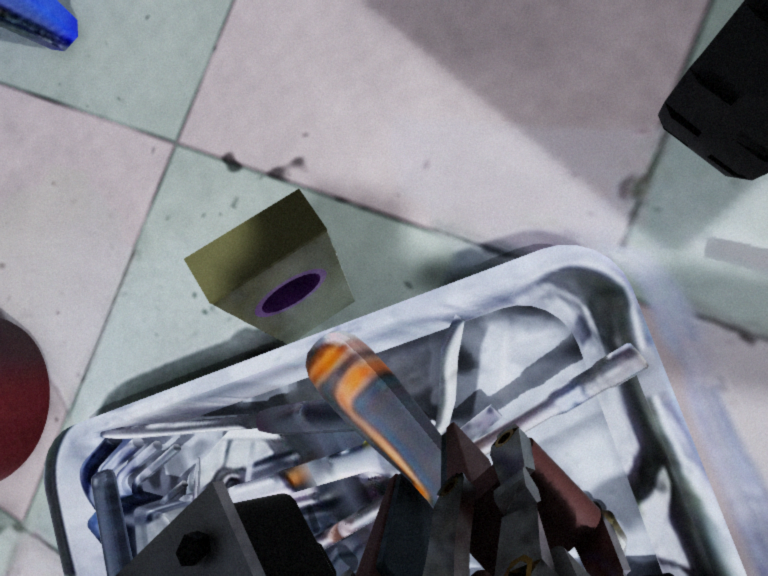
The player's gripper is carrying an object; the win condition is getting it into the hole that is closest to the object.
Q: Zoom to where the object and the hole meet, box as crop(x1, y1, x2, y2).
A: crop(140, 166, 550, 576)
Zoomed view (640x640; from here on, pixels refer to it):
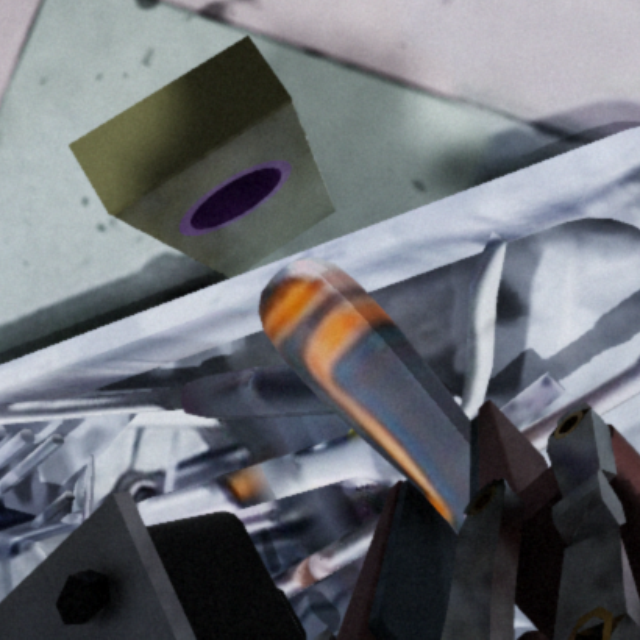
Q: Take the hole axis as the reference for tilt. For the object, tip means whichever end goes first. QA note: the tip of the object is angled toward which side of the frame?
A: Left
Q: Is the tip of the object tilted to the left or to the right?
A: The tip is tilted to the left.
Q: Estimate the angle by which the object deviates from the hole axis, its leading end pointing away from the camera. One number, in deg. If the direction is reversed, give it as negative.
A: -4
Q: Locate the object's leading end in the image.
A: (278, 273)
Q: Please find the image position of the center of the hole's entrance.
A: (237, 199)
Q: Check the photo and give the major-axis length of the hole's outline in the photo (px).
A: 105 px
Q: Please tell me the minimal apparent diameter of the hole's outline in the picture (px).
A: 33 px
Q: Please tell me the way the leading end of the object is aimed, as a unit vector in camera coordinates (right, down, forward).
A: [-0.69, -0.72, 0.11]
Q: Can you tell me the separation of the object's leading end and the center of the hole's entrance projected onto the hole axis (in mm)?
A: 24.4 mm
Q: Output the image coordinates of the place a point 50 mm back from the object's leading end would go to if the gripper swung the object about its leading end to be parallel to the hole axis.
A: (382, 436)
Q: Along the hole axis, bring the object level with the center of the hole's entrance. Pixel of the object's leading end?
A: (231, 200)
